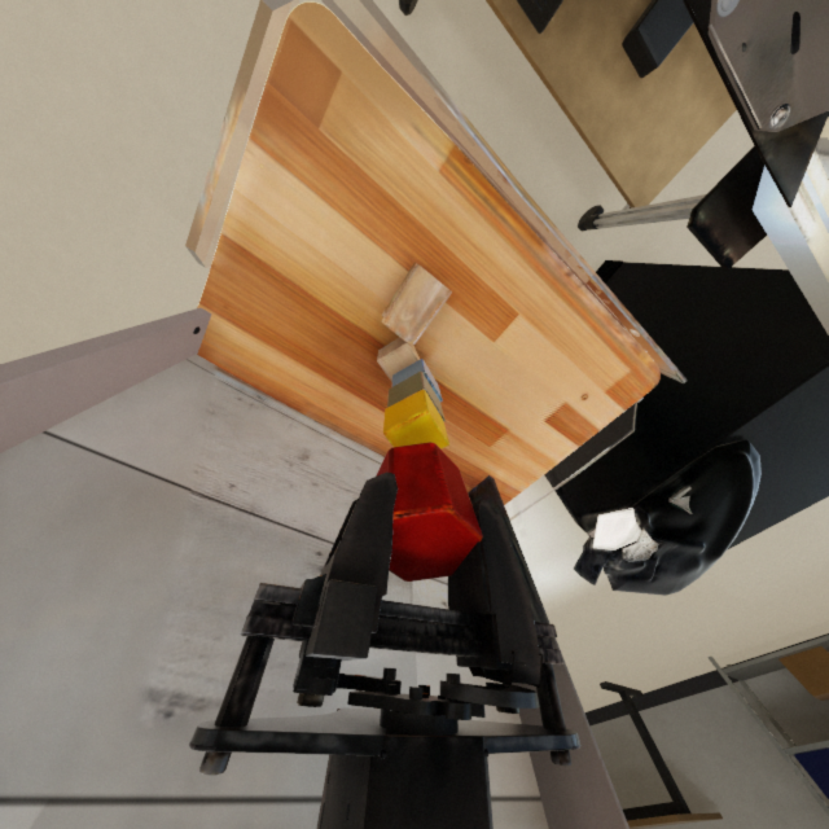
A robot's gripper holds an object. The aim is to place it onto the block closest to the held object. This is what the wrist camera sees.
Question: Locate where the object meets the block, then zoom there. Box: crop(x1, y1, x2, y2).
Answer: crop(310, 360, 560, 610)
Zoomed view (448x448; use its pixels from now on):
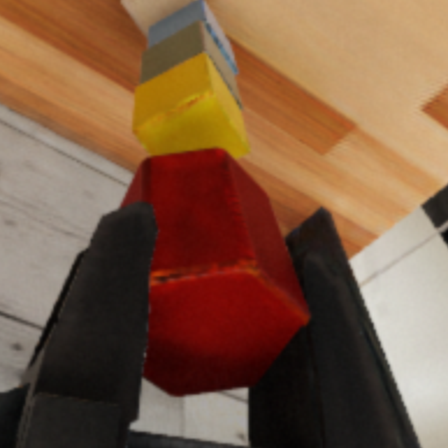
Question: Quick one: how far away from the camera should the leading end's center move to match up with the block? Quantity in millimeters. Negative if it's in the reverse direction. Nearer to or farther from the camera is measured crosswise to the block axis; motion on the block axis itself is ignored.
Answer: -2.1
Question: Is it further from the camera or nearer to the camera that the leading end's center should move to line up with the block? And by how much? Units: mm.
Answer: nearer, 2.1 mm
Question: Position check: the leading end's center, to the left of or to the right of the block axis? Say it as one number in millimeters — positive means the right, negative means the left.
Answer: -1.9
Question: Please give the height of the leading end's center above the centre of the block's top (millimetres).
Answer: 26.2 mm
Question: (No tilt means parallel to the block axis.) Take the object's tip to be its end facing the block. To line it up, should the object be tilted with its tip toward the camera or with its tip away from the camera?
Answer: Tilt it 3° with its tip toward the camera.
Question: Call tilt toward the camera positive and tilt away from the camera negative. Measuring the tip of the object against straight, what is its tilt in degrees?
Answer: -3°
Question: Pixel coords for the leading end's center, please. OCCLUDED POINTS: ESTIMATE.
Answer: [191, 206]
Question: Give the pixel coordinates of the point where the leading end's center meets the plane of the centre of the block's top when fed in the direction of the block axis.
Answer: [187, 149]
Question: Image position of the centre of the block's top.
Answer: [192, 143]
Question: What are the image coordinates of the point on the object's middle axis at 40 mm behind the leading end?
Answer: [208, 335]
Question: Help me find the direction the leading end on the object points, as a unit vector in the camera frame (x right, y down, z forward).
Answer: [-0.08, -0.46, 0.88]
